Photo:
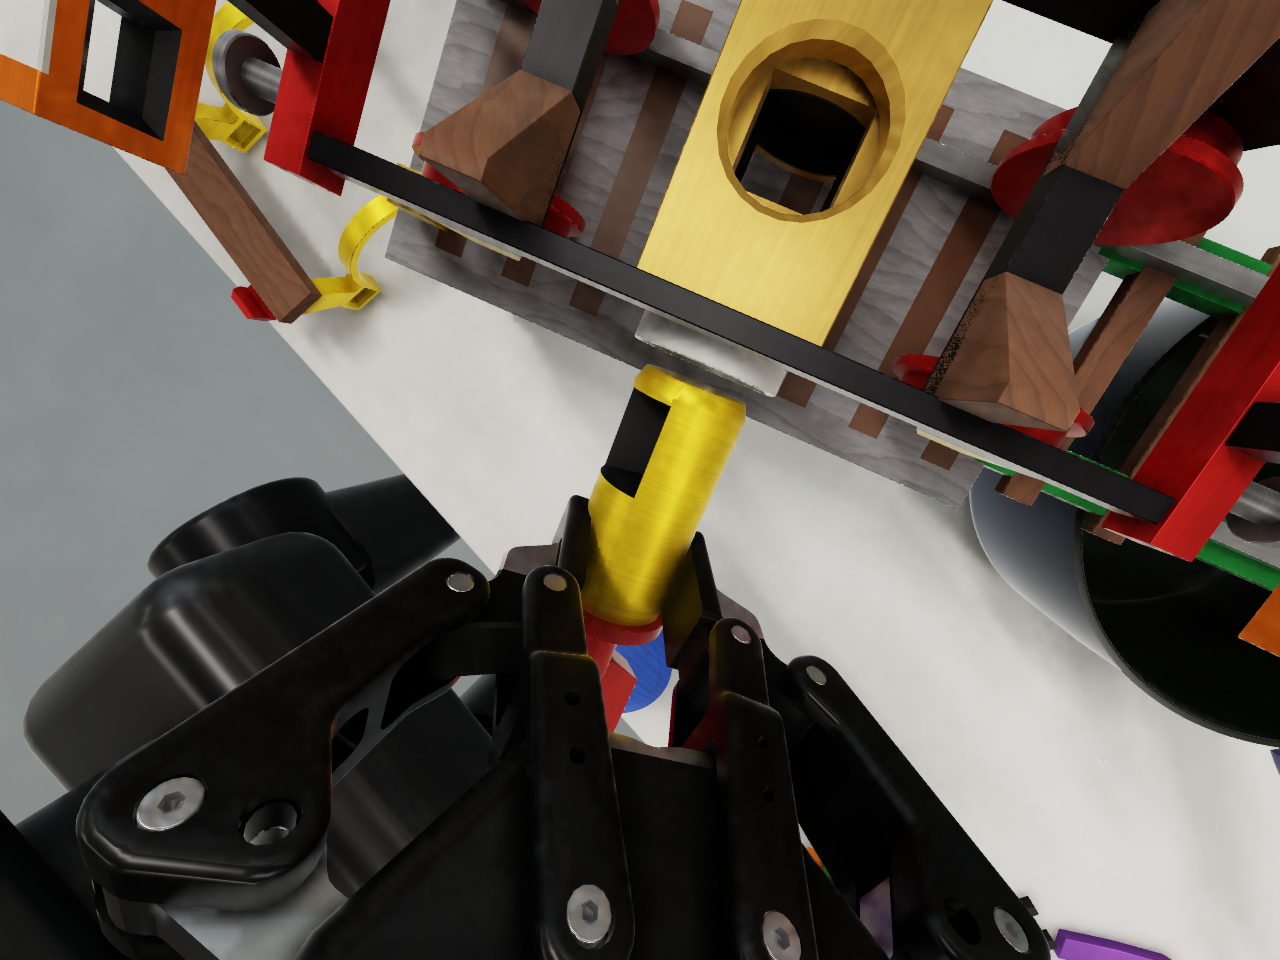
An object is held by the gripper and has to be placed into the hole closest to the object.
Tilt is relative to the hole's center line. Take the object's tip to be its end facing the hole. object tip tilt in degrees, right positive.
-2
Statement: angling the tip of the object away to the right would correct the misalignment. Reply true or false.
true
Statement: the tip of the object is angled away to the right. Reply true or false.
false
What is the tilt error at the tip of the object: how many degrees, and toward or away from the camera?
2° toward the camera
